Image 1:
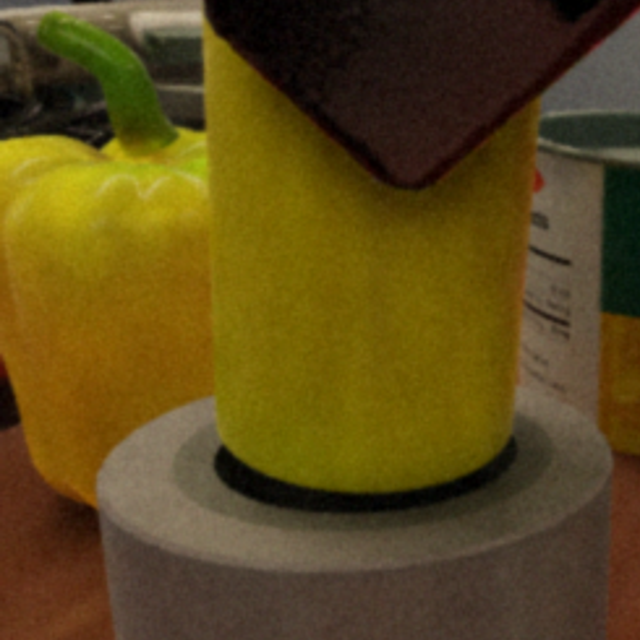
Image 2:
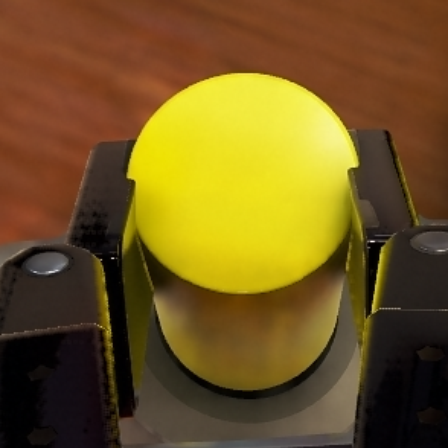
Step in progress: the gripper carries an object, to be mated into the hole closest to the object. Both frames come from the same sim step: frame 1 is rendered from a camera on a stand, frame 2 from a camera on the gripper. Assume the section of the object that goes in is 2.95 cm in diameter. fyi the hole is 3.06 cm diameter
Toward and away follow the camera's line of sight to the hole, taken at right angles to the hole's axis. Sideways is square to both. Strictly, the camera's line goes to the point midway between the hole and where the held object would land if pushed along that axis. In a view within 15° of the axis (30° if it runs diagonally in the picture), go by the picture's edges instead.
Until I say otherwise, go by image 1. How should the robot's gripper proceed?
Swing the object's rear end 3.1 degrees left and 7.6 degrees away from the camera, pivoting on its lower end. Then push it straight in.
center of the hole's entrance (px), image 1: x=371, y=450
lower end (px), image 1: x=370, y=420
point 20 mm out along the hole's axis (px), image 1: x=364, y=271
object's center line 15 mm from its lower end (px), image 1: x=373, y=292
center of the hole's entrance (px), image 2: x=247, y=306
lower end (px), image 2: x=248, y=299
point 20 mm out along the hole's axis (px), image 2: x=260, y=262
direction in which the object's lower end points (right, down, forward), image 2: [0.00, 0.46, 0.89]
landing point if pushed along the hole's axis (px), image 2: x=246, y=306
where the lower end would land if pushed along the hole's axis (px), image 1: x=371, y=450
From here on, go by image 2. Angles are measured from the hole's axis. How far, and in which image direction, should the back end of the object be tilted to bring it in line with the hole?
5.2° to the right
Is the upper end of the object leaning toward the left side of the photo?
Yes
